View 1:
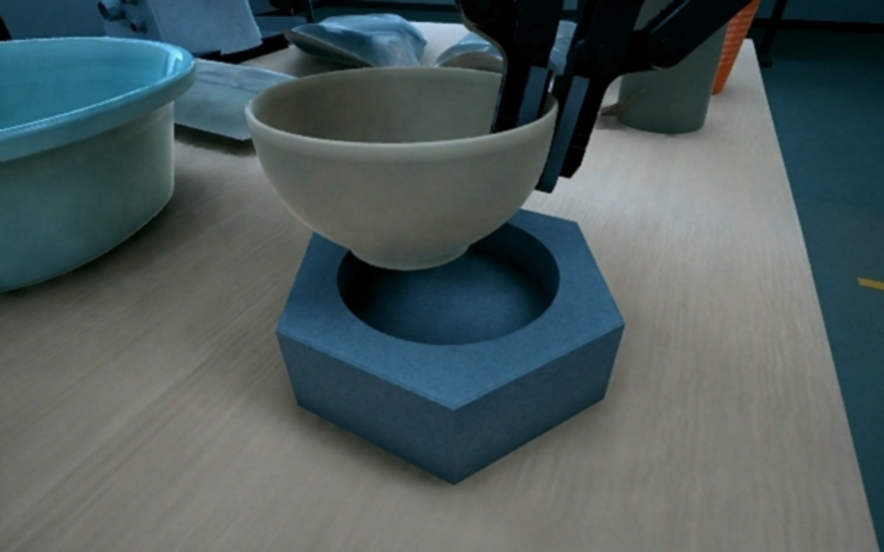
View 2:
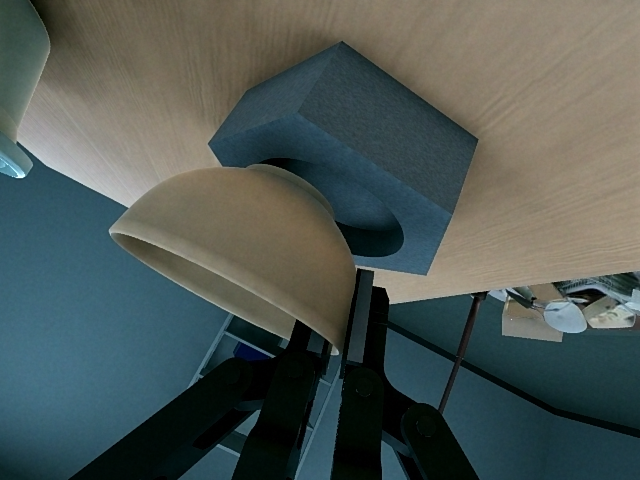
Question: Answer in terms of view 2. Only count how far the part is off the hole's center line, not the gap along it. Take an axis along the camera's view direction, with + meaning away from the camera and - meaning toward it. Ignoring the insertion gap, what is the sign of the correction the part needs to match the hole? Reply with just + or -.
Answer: +

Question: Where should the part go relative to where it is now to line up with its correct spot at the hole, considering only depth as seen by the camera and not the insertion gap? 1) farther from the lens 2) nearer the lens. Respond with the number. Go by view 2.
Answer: 1

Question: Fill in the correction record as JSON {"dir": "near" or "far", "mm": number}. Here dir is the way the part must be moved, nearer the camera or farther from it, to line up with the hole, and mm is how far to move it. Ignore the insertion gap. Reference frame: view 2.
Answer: {"dir": "far", "mm": 6.7}

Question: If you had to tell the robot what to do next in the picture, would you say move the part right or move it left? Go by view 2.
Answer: I'd say move it right.

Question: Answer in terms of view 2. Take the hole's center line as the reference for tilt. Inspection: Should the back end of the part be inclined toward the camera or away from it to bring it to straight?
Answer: The back end should be inclined 2.8° away from the camera.

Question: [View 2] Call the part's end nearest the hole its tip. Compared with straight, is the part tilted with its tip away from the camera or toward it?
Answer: It's tilted with its tip away from the camera.

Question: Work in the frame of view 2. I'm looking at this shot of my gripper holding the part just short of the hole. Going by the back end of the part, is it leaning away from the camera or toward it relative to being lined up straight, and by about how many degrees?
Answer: Toward the camera, 2.8°
